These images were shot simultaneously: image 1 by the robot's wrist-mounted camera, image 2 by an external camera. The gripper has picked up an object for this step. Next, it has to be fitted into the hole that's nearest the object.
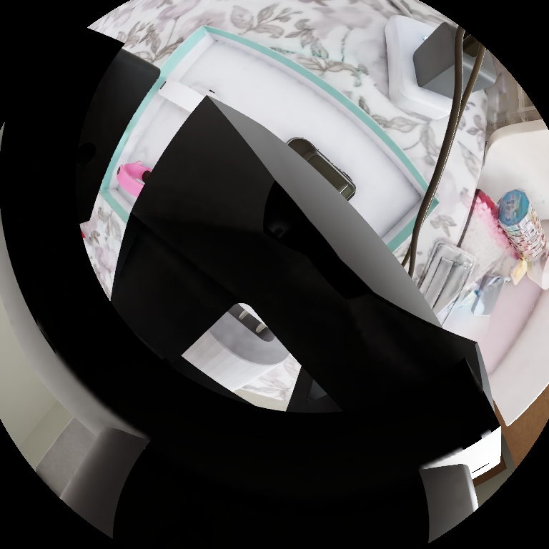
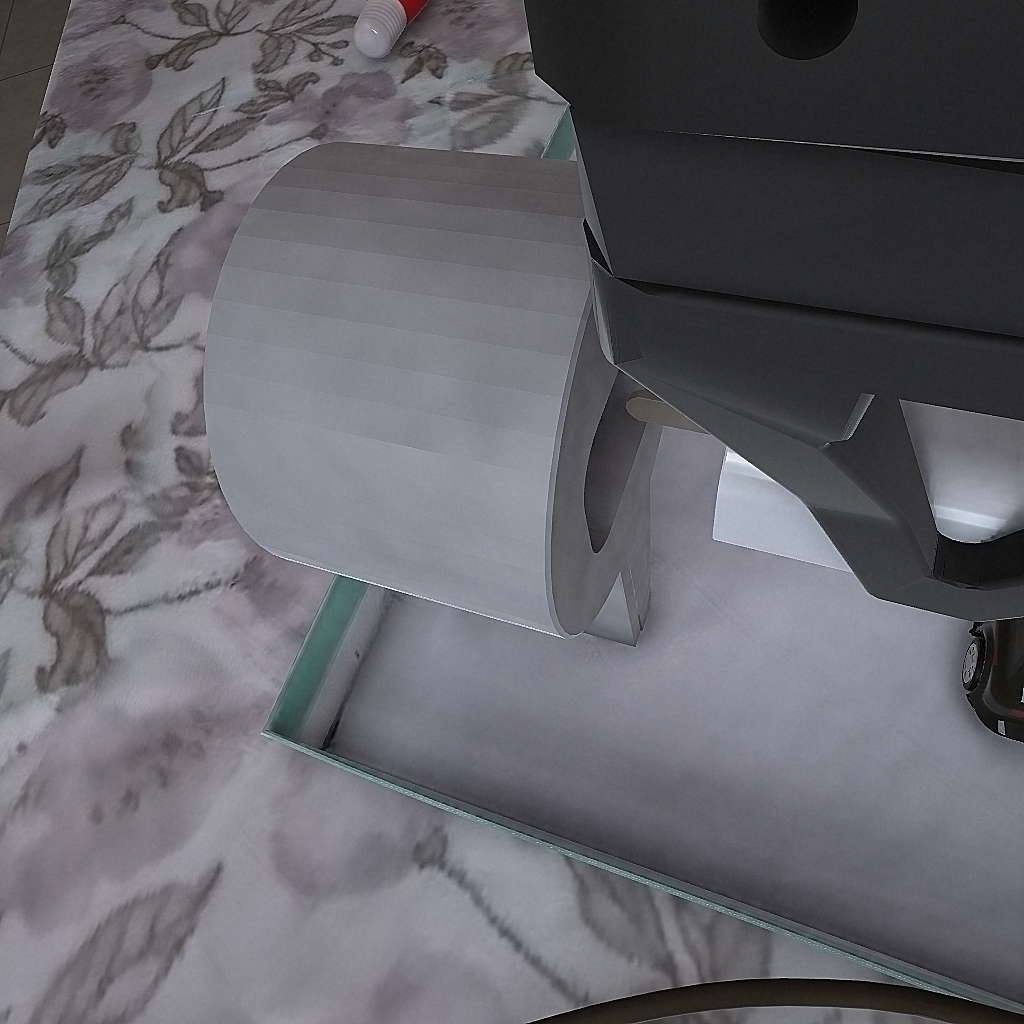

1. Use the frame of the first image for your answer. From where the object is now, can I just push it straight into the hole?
Not yet. Twist the object 2.4° clockwise, as seen from its back end. Shift the object 0.5 cm up in the image and 1.5 cm away from the camera. Then slide it straight in.

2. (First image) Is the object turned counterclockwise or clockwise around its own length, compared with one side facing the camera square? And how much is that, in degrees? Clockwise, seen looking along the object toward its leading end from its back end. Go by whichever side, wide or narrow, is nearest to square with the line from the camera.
counterclockwise, 16.7°

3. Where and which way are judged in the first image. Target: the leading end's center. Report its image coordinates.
[248, 324]

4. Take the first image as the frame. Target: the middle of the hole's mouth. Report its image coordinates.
[250, 310]

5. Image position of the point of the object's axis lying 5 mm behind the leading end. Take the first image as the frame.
[253, 319]

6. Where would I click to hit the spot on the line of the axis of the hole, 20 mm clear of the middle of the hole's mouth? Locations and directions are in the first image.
[269, 292]

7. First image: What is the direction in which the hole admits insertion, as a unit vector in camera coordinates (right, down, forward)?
[-0.65, 0.65, 0.40]

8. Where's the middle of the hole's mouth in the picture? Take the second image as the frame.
[628, 416]

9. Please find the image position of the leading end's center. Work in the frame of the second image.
[637, 369]

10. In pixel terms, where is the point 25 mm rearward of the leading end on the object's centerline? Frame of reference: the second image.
[808, 399]

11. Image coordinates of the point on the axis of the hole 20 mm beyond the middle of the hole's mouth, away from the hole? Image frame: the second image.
[747, 438]

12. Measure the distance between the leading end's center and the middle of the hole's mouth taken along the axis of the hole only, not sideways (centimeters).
0.3 cm

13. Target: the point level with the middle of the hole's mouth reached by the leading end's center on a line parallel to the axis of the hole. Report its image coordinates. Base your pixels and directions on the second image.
[619, 366]

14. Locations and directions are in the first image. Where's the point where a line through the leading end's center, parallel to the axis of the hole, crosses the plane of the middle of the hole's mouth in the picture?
[245, 326]

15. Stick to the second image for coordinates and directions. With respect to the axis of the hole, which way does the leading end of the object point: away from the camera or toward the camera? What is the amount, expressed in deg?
toward, 0.6°
